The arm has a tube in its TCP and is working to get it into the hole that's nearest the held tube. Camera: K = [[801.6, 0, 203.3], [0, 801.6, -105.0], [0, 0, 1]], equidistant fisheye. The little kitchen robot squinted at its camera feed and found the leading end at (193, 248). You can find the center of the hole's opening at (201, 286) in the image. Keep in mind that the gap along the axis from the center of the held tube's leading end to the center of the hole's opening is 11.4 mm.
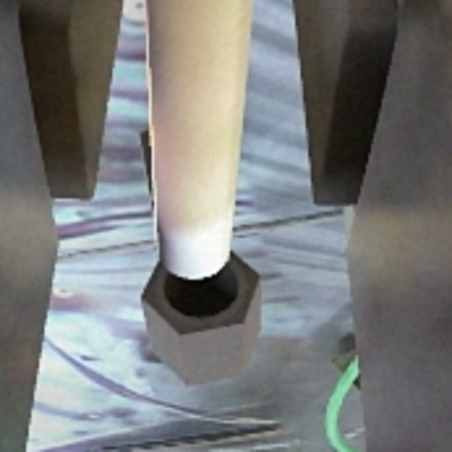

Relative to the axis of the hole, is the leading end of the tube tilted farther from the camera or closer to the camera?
farther
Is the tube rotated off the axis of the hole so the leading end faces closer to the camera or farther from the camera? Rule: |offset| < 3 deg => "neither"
farther
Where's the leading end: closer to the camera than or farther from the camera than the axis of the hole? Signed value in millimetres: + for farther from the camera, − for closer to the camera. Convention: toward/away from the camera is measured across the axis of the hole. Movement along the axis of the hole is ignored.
2.3
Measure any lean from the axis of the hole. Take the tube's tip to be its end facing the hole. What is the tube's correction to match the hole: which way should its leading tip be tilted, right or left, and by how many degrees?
Right, 3 degrees
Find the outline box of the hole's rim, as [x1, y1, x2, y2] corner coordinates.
[163, 256, 238, 317]
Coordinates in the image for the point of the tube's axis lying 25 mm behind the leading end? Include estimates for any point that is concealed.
(194, 182)
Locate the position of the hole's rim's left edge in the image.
(163, 289)
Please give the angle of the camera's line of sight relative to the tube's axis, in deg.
29
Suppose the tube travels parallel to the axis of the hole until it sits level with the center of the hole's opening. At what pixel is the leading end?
(196, 277)
